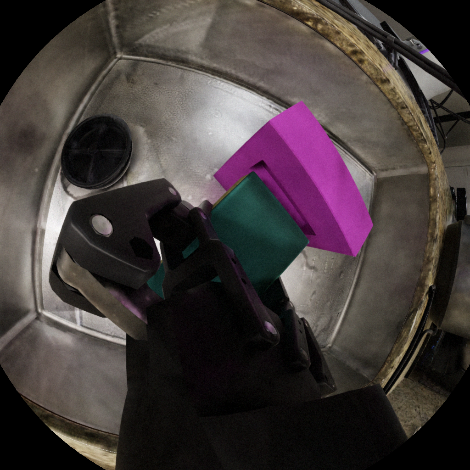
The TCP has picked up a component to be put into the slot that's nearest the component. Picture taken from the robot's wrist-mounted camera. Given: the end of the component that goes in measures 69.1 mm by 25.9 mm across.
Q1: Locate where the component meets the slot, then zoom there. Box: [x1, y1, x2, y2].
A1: [200, 140, 340, 280]
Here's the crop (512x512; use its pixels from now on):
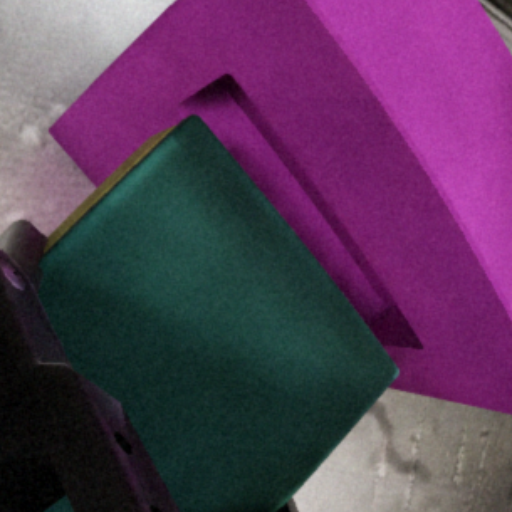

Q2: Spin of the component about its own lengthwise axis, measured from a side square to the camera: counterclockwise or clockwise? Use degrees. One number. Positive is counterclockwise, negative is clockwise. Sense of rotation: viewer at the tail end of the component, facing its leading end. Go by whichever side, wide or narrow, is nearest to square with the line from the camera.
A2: -21

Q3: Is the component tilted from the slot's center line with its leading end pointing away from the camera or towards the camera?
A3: Towards

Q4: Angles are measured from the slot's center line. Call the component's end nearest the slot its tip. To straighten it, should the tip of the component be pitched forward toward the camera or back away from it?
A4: The tip should be pitched back away from the camera.

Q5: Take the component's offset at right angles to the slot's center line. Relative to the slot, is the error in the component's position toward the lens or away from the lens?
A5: Away from the lens
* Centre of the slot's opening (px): (303, 225)
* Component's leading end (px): (282, 247)
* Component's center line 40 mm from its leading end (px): (148, 390)
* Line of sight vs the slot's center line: 62 degrees
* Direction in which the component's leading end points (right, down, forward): [0.69, -0.72, 0.07]
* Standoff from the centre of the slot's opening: 6.3 mm
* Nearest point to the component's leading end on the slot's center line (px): (284, 244)
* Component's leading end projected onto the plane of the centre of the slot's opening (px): (301, 228)
